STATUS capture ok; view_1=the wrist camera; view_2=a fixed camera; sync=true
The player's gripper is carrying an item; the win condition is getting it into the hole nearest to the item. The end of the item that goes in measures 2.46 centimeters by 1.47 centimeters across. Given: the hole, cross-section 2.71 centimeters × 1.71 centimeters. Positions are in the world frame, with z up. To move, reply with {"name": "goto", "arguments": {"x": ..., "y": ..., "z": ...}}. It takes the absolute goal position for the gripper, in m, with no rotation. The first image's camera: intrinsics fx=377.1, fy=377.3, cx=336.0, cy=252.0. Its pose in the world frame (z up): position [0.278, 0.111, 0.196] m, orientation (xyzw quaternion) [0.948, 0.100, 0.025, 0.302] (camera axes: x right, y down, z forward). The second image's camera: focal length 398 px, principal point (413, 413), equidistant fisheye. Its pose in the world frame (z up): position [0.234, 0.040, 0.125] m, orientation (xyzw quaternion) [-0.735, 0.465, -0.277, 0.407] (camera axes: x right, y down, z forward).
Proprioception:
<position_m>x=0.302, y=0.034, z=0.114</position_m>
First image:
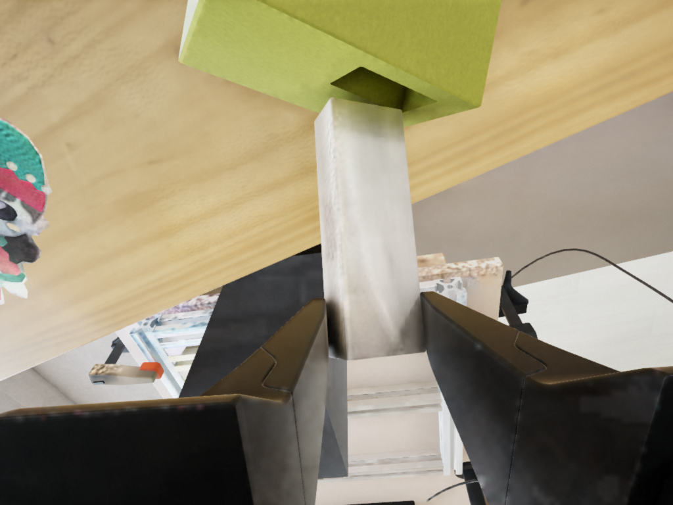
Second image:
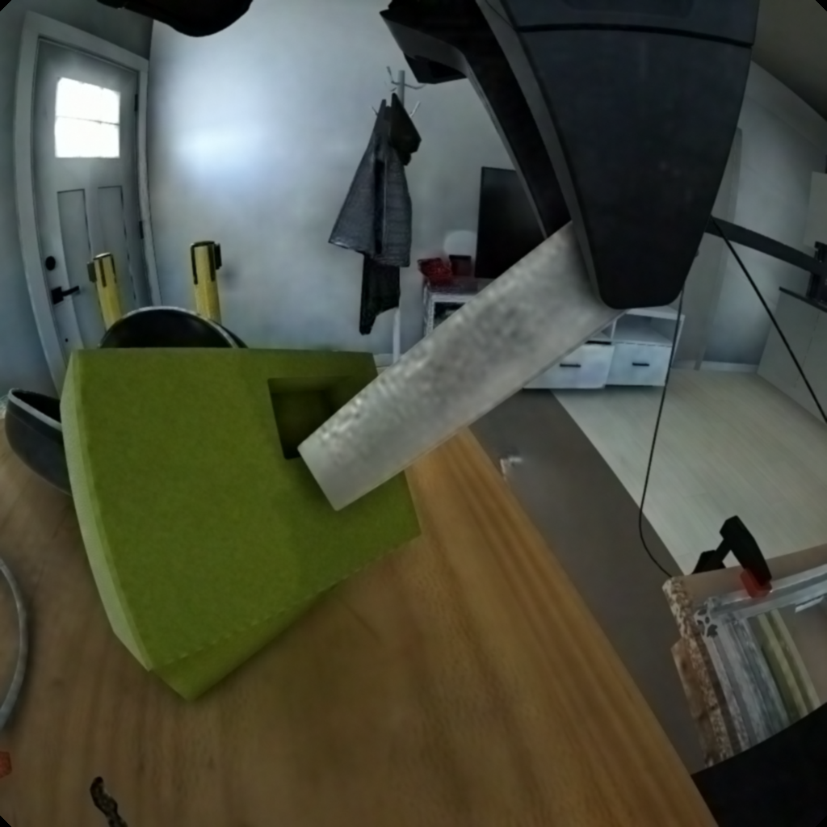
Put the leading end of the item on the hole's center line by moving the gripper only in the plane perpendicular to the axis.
{"name": "goto", "arguments": {"x": 0.307, "y": 0.040, "z": 0.124}}

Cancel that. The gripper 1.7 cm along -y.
{"name": "goto", "arguments": {"x": 0.302, "y": 0.017, "z": 0.114}}
